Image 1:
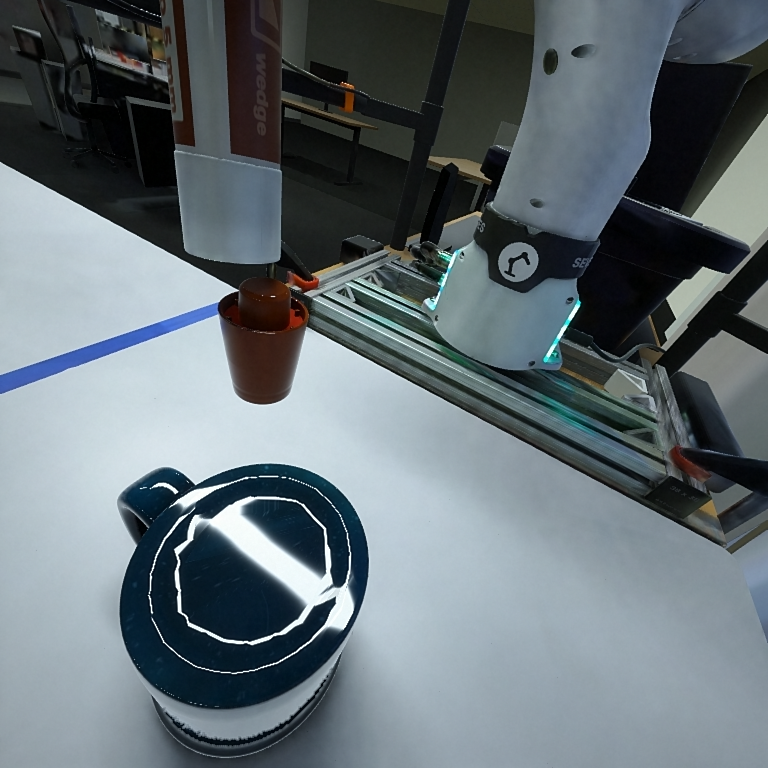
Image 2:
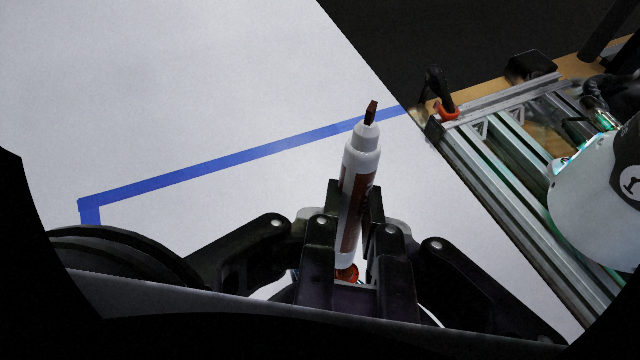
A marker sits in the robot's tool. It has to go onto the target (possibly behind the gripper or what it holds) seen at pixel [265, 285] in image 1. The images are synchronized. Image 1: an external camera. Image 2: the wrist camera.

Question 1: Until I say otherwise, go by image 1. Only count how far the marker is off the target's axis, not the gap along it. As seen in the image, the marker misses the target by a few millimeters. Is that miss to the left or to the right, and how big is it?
To the left, 6 mm

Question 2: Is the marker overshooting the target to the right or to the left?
left

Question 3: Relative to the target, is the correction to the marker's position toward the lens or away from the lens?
Toward the lens

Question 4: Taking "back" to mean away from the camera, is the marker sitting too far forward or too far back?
too far back

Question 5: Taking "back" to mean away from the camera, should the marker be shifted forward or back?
forward

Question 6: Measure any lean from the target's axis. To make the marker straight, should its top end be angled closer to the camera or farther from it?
It should be angled closer to the camera.
